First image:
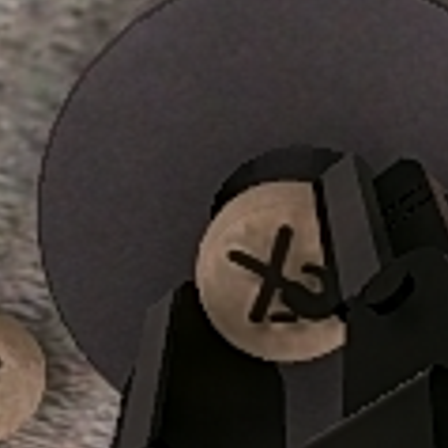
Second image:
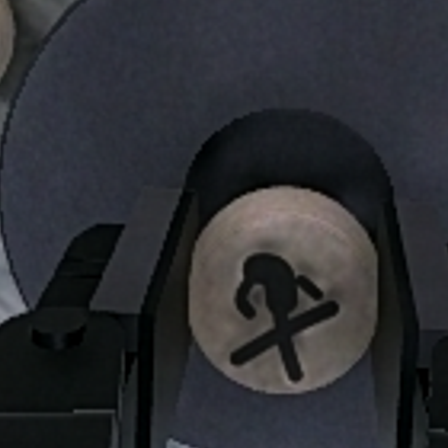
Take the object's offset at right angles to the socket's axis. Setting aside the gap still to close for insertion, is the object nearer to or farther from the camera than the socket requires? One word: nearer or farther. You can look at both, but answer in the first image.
nearer

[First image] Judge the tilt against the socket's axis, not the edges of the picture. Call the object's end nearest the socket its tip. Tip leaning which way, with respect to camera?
Toward the camera.

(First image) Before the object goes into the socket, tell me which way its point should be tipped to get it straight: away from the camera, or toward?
Away

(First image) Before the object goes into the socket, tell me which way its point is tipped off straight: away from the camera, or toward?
Toward

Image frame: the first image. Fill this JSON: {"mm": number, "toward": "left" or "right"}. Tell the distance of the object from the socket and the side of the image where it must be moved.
{"mm": 2.3, "toward": "right"}
